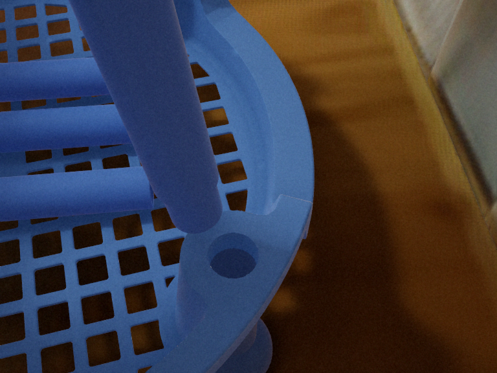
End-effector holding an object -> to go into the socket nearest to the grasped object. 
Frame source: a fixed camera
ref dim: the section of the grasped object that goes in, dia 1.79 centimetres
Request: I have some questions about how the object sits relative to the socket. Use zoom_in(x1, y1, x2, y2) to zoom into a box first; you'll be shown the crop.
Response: zoom_in(70, 80, 310, 320)
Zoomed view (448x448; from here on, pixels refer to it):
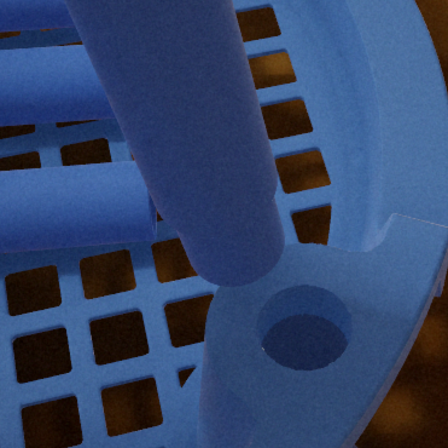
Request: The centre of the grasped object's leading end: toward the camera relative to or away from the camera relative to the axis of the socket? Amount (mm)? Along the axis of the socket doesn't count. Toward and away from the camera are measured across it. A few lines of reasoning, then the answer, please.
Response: Lower end at (237, 246), socket at (304, 326)
Gap along the axis ≈ 21.5 mm
Pushed straight in, it lands at (242, 304)
Its miss has a component of 25.9 px away from the camera
Scale that way ≈ 4.48 px/mm
Offset = 25.9 / 4.48 = 5.8 mm
Final answer: Away, 5.8 mm
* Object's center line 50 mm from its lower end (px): (174, 68)
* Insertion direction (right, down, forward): [-0.02, 0.57, 0.82]
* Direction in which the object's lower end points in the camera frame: [0.11, 0.55, 0.83]
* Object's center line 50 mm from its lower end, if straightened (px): (220, 63)
